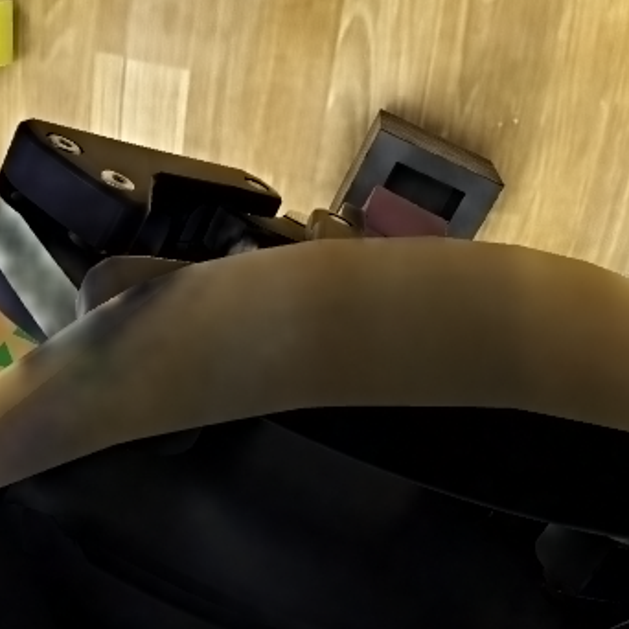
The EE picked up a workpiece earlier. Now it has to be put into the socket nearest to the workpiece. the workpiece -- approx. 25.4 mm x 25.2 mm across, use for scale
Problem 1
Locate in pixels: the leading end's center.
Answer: (394, 231)
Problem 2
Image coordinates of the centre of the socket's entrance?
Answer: (413, 209)
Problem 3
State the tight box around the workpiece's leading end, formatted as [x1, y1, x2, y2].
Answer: [342, 183, 448, 276]
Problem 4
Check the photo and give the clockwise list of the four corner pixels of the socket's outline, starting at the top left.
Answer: (396, 161), (466, 192), (430, 254), (362, 225)
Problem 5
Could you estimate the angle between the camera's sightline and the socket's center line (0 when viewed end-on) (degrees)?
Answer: 24°
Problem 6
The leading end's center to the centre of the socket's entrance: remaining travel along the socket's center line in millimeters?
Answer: 12 mm
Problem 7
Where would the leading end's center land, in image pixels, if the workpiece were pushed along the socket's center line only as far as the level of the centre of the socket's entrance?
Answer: (393, 216)
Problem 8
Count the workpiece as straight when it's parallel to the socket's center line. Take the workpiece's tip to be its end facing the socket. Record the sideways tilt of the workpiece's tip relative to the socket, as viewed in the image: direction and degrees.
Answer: Right, 10°
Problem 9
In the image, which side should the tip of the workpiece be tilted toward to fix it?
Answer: Left
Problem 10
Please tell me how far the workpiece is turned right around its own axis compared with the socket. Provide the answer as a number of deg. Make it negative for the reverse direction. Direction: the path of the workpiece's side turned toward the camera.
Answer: +1
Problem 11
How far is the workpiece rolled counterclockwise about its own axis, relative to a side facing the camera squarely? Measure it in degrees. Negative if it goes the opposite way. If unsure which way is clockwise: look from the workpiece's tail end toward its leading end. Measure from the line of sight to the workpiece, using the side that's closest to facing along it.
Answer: -14
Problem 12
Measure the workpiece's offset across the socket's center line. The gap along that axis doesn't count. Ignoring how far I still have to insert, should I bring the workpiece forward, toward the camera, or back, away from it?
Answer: I should bring it forward.
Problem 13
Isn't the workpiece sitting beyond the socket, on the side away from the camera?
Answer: Yes
